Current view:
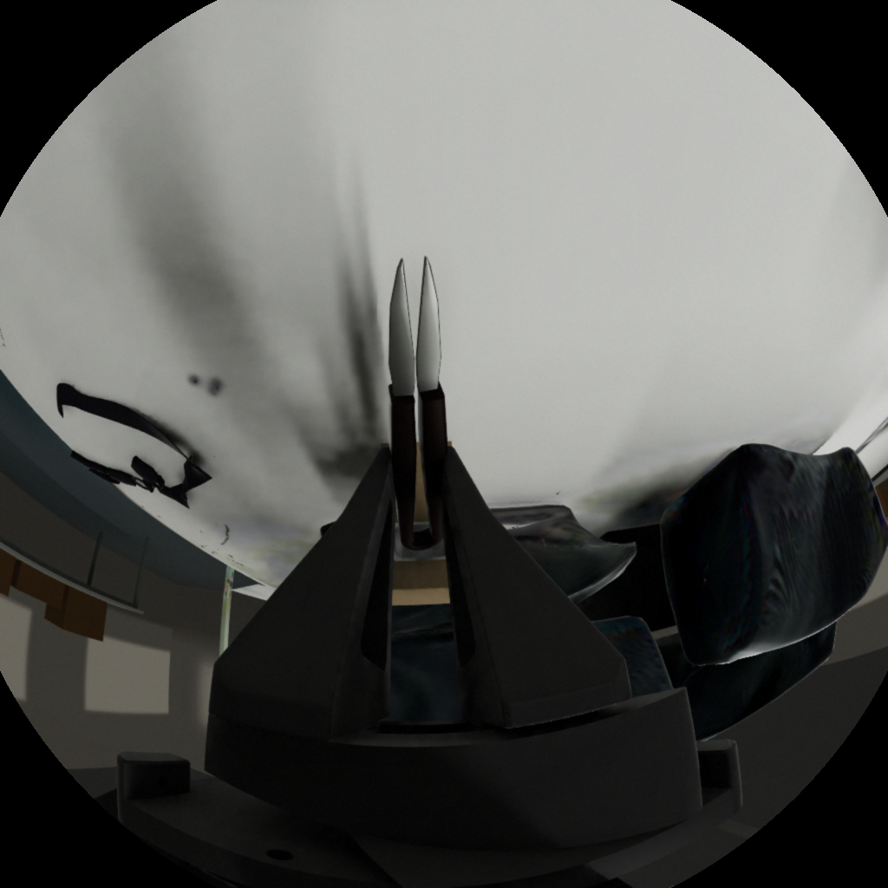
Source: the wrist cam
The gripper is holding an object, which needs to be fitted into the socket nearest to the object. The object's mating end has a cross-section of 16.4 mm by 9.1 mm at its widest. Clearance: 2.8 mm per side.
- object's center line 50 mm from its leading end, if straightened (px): [417, 483]
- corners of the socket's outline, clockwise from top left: [394, 525], [446, 523], [449, 556], [395, 558]

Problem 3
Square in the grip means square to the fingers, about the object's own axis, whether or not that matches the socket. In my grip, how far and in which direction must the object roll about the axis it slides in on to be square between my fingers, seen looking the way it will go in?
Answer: 10° clockwise

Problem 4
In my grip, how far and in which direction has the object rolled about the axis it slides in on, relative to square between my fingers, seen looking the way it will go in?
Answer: 10° counterclockwise
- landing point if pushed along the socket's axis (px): [421, 546]
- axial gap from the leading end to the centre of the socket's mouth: 3.7 mm
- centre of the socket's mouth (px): [421, 540]

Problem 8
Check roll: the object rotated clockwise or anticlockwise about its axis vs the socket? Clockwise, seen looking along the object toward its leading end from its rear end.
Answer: anticlockwise

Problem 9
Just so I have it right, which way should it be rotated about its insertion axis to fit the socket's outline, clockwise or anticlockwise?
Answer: Clockwise
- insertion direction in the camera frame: [-0.04, 0.58, 0.81]

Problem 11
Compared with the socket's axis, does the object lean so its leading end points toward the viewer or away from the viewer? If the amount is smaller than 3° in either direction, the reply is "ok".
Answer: toward
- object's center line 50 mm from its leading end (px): [417, 457]

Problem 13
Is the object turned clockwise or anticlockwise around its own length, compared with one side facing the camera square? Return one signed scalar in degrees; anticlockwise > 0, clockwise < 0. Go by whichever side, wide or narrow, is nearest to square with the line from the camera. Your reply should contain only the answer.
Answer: +8

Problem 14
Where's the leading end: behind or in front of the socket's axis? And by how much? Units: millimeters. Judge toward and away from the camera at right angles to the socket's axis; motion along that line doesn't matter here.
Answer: in front, 2.4 mm
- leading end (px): [421, 543]
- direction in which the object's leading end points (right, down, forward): [-0.03, 0.72, 0.69]
